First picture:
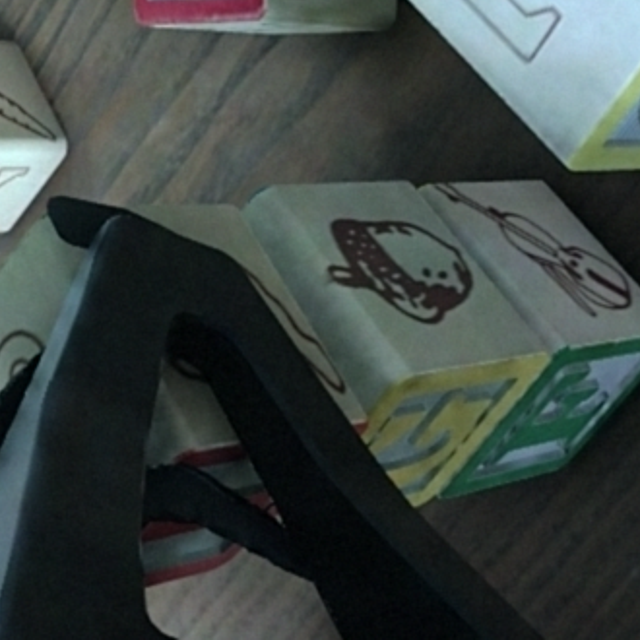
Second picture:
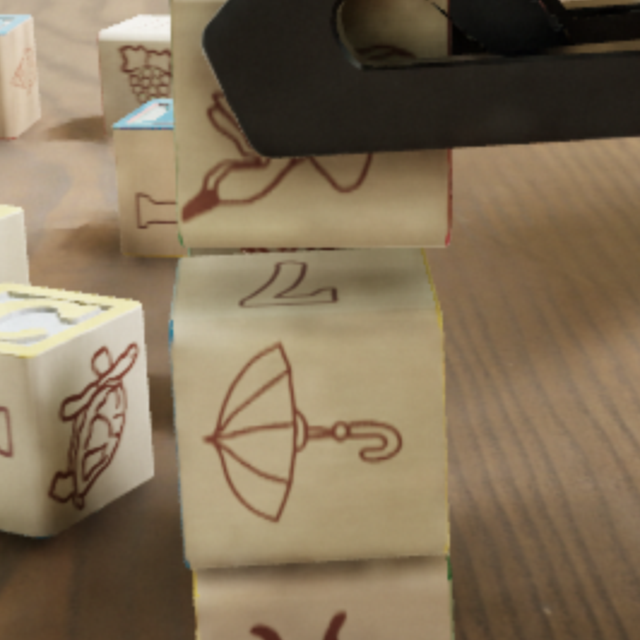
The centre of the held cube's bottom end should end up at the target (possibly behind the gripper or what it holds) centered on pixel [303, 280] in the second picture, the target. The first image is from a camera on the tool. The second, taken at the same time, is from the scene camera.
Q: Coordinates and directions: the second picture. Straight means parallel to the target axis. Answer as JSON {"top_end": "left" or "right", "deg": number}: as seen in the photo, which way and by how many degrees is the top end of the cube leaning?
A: {"top_end": "right", "deg": 2}
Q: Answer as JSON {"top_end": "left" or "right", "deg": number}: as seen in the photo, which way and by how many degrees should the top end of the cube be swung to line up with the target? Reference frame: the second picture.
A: {"top_end": "left", "deg": 2}
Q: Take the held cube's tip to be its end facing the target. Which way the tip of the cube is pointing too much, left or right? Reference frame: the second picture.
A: It points too much to the left.
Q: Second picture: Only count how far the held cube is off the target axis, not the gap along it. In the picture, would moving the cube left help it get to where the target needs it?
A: Yes
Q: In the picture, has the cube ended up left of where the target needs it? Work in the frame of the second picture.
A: No
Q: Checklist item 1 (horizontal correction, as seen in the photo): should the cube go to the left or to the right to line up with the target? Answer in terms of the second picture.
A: Left
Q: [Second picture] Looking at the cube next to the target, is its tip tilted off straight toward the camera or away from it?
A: Its tip is tilted off toward the camera.
